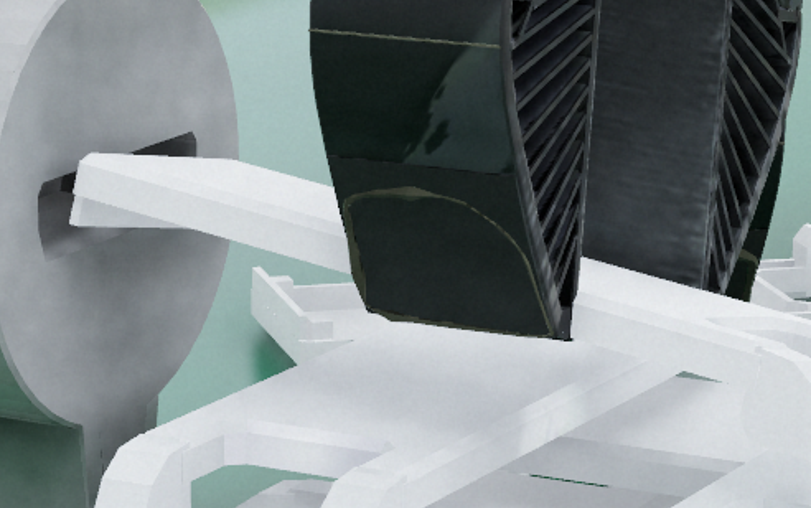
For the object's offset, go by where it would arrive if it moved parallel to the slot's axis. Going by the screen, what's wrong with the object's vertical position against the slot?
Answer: It's high

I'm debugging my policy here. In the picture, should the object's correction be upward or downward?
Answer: Downward

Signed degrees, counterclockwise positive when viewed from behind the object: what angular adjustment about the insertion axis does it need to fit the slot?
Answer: +12

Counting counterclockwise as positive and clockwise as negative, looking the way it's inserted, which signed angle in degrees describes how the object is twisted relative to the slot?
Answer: -12°

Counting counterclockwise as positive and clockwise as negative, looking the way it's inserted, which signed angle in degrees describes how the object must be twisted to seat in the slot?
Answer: 12°

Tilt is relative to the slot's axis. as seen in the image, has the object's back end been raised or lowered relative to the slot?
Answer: it's been lowered.

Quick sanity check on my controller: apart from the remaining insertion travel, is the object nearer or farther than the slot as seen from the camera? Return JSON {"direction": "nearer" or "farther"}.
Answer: {"direction": "farther"}

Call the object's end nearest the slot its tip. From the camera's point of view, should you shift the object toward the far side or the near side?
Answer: The near side

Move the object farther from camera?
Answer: No
